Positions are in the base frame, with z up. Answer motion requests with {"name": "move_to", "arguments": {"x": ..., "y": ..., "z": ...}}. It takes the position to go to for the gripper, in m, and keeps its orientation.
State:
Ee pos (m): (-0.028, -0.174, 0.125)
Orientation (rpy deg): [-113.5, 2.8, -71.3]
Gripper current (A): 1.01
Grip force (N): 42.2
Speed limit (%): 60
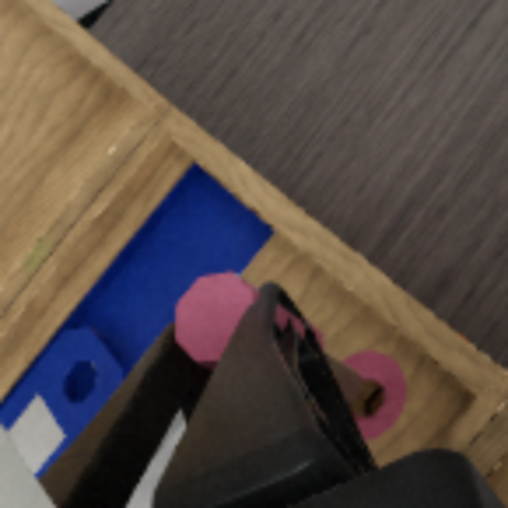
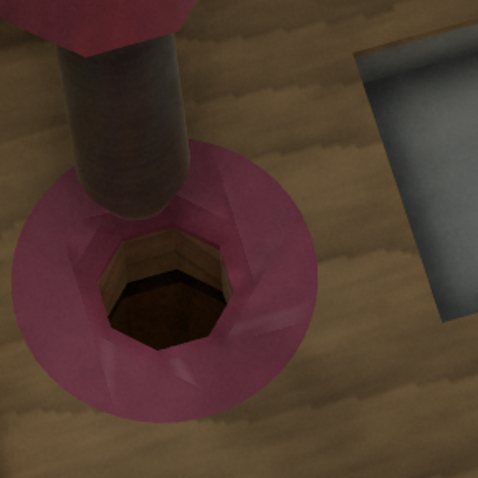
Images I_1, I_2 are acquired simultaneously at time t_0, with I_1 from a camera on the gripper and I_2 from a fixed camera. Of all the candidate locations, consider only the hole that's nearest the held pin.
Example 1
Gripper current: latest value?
1.01 A
